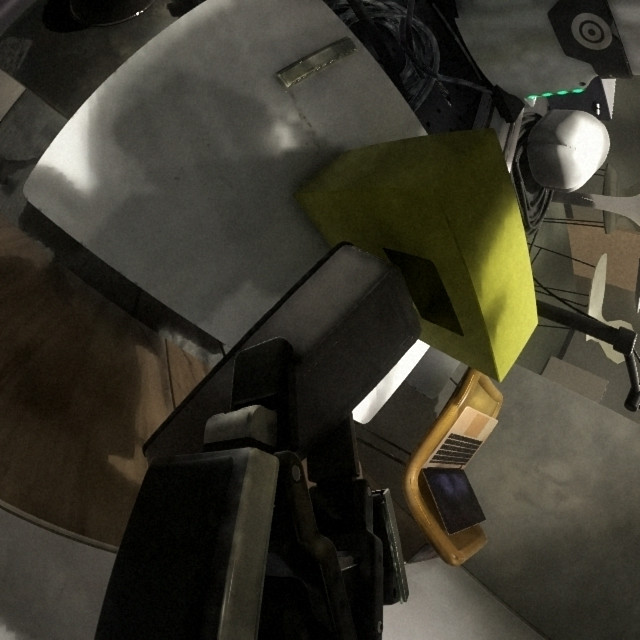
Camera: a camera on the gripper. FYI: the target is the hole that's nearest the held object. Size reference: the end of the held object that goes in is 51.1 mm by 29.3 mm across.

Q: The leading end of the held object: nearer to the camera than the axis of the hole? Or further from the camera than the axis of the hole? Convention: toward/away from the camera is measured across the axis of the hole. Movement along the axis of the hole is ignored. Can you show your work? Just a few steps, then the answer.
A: Leading end at [389, 285], hole at [426, 294]
Gap along the axis ≈ 12.5 mm
Pushed straight in, it lands at [407, 266]
Its miss has a component of 8.2 px nearer to the camera
Scale that way ≈ 0.91 px/mm
Offset = 8.2 / 0.91 = 9.0 mm
Answer: nearer

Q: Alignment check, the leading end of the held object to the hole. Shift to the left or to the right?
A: right

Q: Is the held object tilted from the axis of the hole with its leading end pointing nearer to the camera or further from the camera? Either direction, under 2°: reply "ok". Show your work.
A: If it were straight, the held object would be seen about 69° from end-on
It's seen about 70° from end-on
Its tail end leans 70 - 69 = 1° further from the camera, so its leading end points nearer to the camera
Answer: ok

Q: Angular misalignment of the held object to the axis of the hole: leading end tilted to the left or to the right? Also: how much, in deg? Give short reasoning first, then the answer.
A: Leading end at [389, 285]
50 mm back along its center line: [308, 371]
If it were straight, that would be at [309, 372]
The difference has a component of 1.6 px to the left
At about 2.47 px/mm, that's 1.6 / 2.47 = 0.6 mm
Its tail end leans asin(0.6 / 50) = 1° that way, so its leading end points to the right
Answer: right, 1°

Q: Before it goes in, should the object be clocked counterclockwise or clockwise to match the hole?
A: counterclockwise

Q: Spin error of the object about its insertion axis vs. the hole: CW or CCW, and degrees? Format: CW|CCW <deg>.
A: CW 12
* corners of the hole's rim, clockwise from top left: [381, 247], [431, 258], [465, 337], [422, 318]
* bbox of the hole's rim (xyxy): [381, 247, 465, 337]
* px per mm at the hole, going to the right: 2.1
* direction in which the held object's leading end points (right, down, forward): [0.69, -0.71, 0.11]
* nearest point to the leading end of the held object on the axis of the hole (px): [410, 313]
